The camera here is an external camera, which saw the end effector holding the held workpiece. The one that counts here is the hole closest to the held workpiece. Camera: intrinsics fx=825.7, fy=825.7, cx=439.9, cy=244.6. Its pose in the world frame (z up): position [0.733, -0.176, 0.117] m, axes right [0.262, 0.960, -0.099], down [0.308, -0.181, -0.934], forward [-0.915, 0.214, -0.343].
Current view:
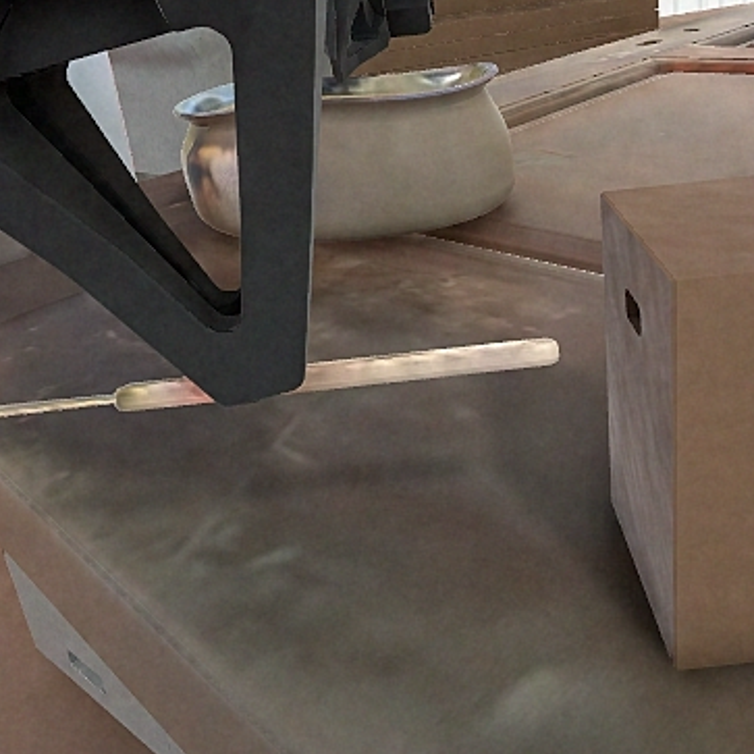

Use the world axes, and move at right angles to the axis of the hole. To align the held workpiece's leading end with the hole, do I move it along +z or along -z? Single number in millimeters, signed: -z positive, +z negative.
-5.5
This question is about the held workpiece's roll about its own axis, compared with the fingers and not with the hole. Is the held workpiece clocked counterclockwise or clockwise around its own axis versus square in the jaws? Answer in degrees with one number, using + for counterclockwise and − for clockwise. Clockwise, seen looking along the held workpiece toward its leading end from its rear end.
+22
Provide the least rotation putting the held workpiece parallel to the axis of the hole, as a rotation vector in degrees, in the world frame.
[0, 0, 0]
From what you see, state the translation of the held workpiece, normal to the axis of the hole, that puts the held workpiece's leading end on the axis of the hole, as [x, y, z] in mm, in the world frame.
[-0.2, 0.0, 5.5]
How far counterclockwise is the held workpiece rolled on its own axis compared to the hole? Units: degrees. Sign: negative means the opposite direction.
+21
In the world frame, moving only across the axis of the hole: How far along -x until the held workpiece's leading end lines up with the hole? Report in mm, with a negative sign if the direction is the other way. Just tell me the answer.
+0.2
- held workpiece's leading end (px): x=557, y=350
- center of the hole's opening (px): x=633, y=312
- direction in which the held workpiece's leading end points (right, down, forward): [0.99, -0.11, 0.00]
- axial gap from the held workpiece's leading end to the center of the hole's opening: 13.1 mm
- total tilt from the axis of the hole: 0°
